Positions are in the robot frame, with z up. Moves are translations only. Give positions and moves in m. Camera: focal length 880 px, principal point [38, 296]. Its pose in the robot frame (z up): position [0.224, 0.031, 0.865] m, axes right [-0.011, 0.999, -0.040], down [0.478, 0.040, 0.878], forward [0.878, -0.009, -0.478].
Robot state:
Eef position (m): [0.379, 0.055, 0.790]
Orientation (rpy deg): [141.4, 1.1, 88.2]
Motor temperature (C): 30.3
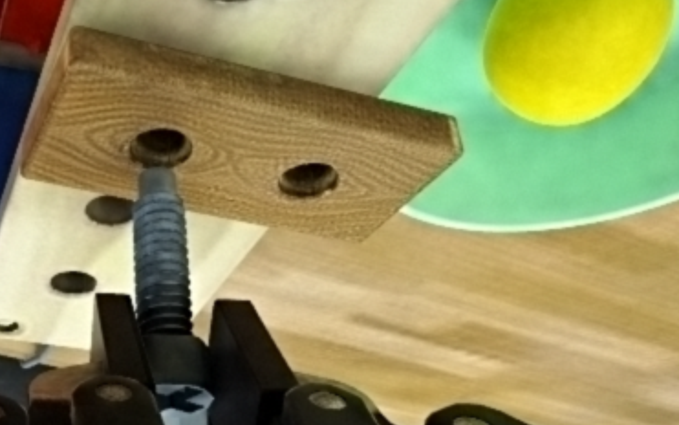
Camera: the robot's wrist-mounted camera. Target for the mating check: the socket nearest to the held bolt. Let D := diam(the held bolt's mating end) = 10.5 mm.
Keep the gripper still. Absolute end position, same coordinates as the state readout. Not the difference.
[0.379, 0.055, 0.790]
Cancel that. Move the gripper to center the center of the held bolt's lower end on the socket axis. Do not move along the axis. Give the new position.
[0.377, 0.055, 0.790]
